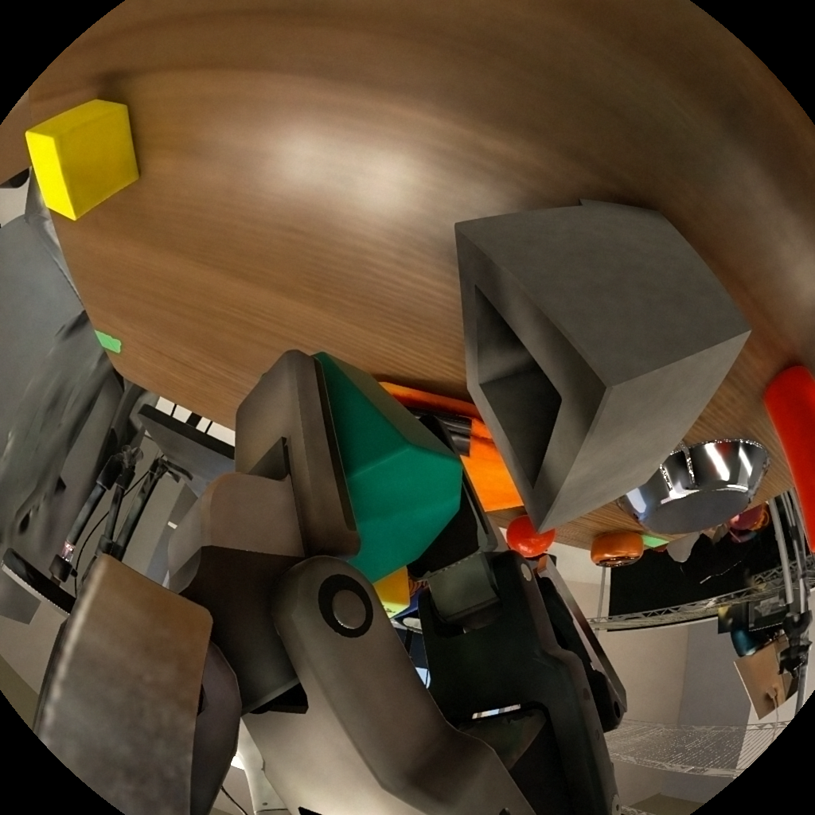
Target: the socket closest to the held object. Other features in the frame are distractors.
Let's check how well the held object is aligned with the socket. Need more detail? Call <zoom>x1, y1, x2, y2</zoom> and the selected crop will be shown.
<zoom>270, 160, 670, 560</zoom>
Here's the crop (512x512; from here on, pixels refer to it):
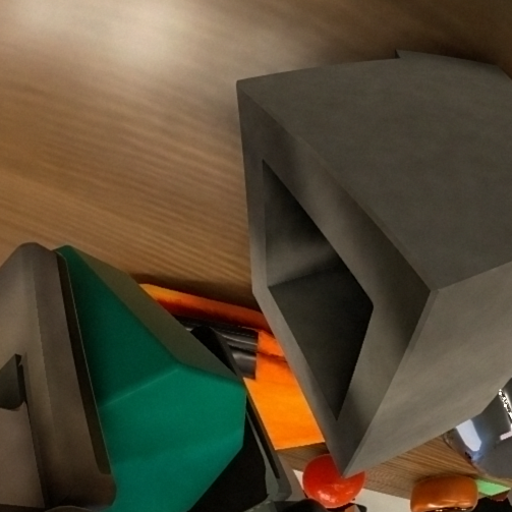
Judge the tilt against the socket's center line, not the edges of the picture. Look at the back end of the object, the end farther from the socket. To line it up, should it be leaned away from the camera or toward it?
Away
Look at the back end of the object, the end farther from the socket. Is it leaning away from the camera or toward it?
Toward it
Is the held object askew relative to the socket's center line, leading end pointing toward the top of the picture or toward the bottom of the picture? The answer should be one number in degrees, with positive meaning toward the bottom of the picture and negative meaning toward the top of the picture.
-7
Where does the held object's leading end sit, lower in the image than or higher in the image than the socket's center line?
Lower
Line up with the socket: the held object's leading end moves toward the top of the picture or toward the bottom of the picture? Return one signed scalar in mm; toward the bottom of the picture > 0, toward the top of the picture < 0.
-3.6
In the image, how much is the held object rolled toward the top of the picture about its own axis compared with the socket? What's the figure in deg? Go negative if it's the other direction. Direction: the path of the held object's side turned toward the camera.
10
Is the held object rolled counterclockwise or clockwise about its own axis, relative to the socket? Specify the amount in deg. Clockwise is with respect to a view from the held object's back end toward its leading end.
10 deg counterclockwise
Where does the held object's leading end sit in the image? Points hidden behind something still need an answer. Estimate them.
(179, 351)
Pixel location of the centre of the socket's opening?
(304, 292)
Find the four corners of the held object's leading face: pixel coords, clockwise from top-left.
(125, 265), (249, 379), (244, 452), (136, 334)
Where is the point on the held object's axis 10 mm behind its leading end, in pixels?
(132, 374)
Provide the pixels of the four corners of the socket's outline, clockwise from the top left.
(261, 157), (374, 305), (336, 421), (266, 285)
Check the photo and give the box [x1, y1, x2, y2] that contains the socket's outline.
[261, 157, 374, 421]
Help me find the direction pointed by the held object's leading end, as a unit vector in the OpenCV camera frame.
[0.85, -0.37, 0.38]
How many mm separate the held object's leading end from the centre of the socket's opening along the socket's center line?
26.6 mm
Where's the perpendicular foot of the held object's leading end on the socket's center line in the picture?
(174, 333)
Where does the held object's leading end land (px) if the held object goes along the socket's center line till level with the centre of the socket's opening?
(310, 309)
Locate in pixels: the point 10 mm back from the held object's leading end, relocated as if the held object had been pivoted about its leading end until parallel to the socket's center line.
(128, 367)
